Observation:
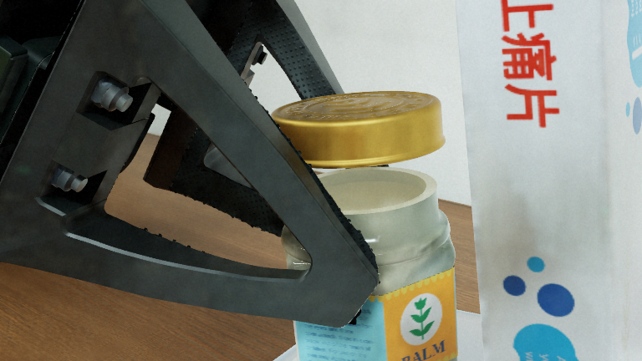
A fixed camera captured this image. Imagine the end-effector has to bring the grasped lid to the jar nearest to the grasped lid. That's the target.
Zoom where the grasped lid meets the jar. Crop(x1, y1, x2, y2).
crop(260, 20, 500, 260)
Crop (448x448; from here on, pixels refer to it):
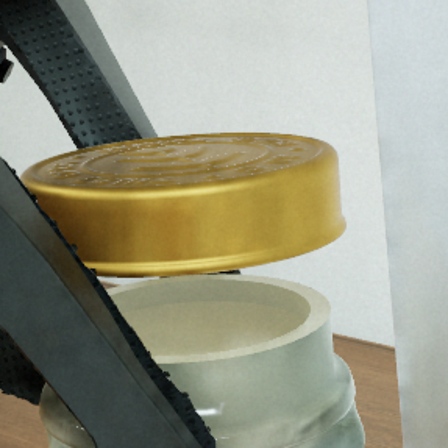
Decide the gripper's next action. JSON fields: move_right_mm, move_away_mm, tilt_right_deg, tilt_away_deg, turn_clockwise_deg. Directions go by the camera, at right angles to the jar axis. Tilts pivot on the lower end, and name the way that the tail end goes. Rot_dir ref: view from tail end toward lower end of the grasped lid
{"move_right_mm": 0.1, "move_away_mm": 0.1, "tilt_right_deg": 0, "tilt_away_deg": -3, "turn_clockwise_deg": 0}
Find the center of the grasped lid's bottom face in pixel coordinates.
(183, 240)
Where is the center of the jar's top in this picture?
(189, 315)
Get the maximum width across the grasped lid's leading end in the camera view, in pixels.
326 px
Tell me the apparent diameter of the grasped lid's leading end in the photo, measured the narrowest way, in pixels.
69 px
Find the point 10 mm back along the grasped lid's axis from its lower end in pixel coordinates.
(177, 160)
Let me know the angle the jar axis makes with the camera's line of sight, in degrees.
72 degrees
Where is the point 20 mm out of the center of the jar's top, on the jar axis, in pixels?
(177, 160)
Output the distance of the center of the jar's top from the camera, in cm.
21.4 cm
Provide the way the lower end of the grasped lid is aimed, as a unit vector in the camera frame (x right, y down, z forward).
[0.09, 0.97, 0.24]
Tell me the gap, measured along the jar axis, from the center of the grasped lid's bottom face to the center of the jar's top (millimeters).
9.8 mm
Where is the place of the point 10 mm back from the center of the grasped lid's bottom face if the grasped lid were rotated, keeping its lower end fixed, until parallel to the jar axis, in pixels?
(177, 161)
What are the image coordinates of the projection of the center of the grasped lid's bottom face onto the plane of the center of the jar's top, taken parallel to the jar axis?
(189, 315)
